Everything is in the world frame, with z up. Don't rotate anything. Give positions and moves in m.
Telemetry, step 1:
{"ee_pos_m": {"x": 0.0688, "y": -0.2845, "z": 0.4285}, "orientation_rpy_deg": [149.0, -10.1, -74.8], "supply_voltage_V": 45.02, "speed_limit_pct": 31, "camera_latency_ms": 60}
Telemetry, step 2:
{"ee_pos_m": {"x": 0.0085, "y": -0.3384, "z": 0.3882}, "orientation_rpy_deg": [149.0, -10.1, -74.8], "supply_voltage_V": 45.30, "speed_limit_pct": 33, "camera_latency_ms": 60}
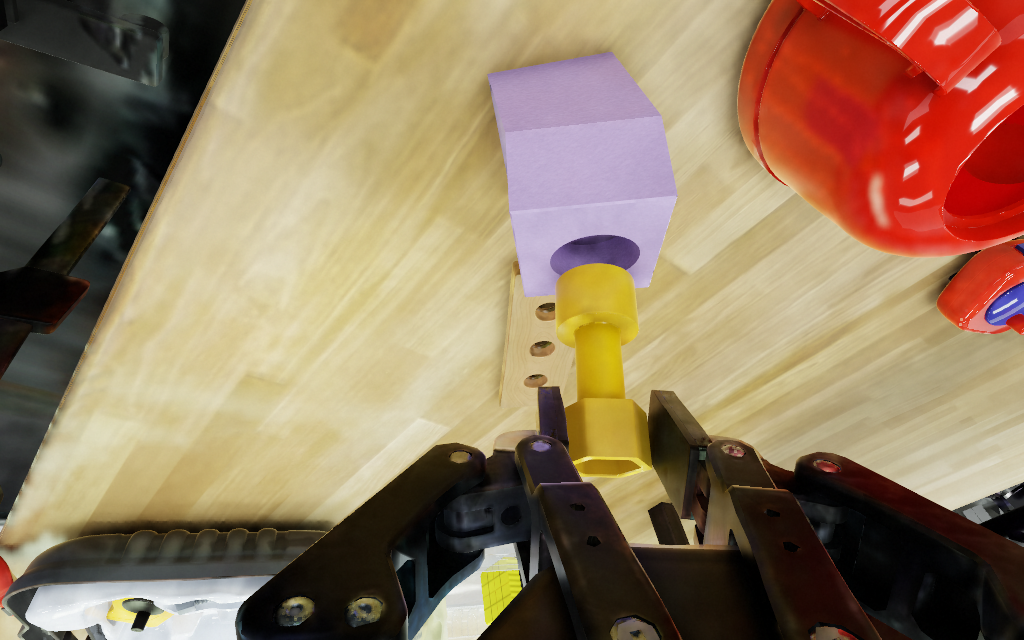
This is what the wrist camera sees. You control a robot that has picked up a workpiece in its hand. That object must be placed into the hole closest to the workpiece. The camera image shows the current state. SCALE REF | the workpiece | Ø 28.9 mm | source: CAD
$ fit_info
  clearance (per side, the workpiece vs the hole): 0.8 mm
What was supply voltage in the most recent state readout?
45.30 V
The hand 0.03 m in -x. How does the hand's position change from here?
{"x": -0.0300, "y": 0.0000, "z": 0.0000}
